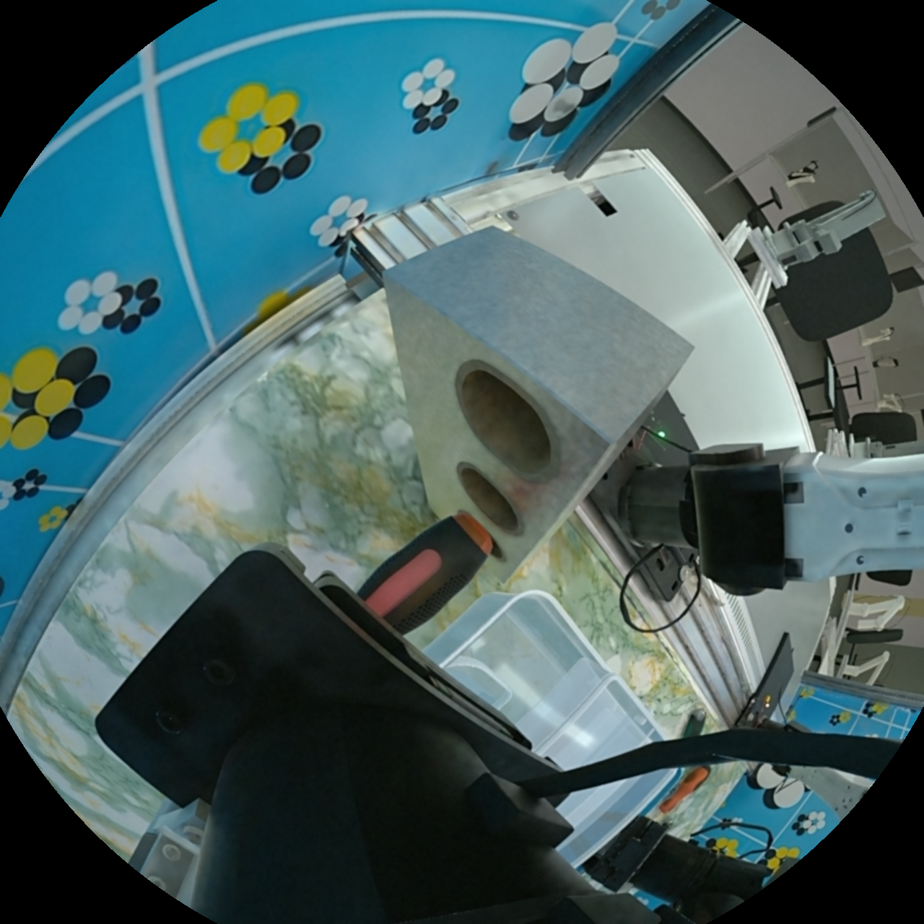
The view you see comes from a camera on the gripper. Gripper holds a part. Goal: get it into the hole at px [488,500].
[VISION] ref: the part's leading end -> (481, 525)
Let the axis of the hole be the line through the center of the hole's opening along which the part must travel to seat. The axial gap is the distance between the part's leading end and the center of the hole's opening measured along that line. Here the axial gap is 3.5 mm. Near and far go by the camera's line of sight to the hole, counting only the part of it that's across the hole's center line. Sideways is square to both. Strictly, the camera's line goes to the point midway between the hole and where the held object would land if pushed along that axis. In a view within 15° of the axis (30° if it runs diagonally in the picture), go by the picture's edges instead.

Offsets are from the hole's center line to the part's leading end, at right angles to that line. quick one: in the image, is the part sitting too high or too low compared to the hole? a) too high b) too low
b
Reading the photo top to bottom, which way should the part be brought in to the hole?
Toward the top
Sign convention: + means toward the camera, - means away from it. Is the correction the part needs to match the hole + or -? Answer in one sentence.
The correction is +.
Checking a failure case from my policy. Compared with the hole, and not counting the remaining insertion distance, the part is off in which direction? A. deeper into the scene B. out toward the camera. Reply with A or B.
A
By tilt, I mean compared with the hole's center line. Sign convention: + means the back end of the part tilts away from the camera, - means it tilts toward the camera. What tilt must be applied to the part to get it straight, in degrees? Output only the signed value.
-12
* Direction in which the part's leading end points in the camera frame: [0.75, -0.66, 0.11]
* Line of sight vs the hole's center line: 72°
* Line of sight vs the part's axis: 88°
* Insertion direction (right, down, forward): [0.73, -0.60, 0.31]
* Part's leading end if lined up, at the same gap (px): (481, 506)
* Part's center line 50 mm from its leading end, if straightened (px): (387, 607)
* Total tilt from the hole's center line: 12°
